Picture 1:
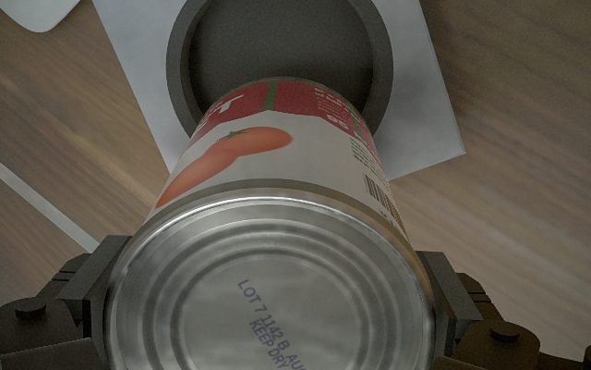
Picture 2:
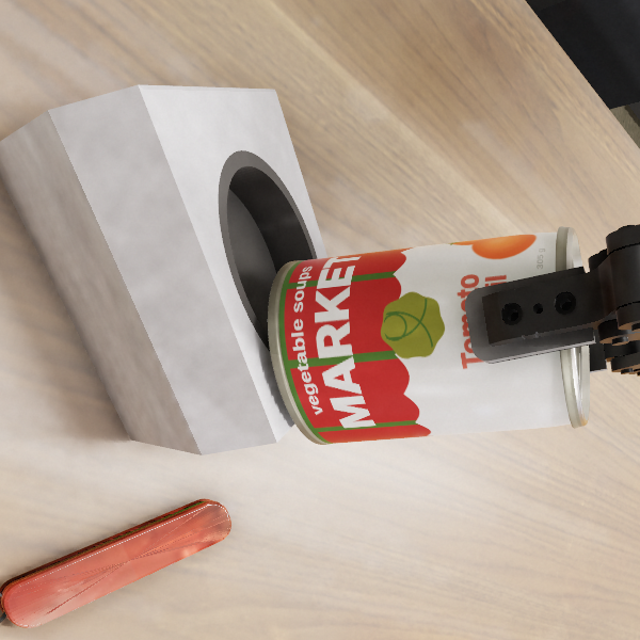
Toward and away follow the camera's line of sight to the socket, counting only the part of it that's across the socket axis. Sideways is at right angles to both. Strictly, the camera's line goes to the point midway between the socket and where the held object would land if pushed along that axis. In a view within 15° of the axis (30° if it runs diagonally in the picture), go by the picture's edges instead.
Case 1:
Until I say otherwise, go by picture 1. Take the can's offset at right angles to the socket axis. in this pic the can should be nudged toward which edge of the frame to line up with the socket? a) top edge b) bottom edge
a

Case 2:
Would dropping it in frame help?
No

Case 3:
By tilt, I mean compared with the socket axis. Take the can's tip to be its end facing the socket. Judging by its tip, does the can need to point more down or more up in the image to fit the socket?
down

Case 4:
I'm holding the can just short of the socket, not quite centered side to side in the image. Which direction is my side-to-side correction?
Leftward.

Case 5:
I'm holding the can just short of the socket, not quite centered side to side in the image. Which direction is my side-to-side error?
Rightward.
